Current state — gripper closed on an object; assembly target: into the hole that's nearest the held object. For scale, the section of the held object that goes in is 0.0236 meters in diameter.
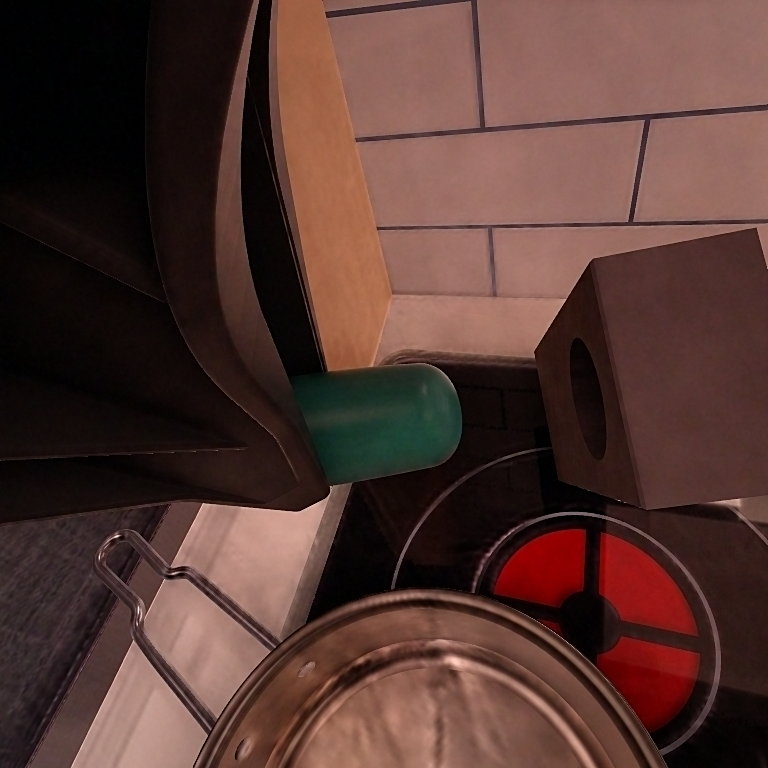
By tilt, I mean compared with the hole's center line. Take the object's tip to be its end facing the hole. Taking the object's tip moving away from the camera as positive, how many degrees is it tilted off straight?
-3°

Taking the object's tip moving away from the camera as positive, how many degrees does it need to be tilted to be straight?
3°

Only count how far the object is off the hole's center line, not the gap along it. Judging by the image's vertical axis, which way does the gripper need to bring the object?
Down

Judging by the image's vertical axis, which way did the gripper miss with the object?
Up

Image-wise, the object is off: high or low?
High
